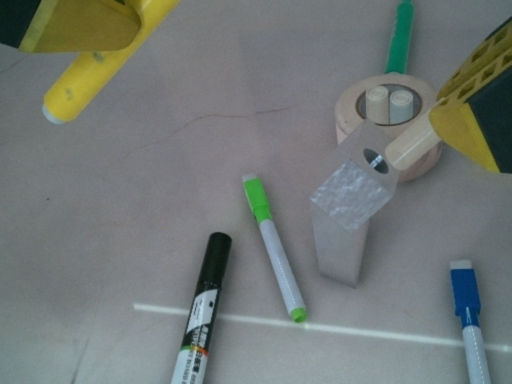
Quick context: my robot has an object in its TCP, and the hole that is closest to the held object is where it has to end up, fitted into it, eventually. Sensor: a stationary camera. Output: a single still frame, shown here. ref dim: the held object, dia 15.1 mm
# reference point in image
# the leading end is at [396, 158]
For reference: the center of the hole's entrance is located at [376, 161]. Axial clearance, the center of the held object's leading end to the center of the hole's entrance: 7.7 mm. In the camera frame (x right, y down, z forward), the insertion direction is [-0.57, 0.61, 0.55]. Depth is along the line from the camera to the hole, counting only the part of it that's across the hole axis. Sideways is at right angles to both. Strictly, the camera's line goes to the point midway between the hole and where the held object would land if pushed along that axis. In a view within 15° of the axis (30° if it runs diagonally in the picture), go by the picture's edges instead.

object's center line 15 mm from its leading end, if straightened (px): [417, 139]
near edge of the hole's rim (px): [370, 165]
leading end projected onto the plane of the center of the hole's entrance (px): [386, 167]
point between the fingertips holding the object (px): [432, 119]
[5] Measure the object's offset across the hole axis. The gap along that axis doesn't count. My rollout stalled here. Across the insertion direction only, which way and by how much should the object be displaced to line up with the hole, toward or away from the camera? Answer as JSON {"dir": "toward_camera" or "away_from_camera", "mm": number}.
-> {"dir": "toward_camera", "mm": 3.4}
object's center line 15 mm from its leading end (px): [415, 141]
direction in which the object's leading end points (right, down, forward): [-0.49, 0.52, 0.70]
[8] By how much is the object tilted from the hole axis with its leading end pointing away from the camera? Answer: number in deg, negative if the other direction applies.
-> 11
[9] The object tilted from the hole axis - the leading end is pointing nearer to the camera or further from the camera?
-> further
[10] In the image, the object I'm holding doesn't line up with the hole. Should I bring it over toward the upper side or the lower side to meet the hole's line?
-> upper
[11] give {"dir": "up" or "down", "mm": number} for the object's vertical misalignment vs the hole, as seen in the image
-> {"dir": "down", "mm": 6.0}
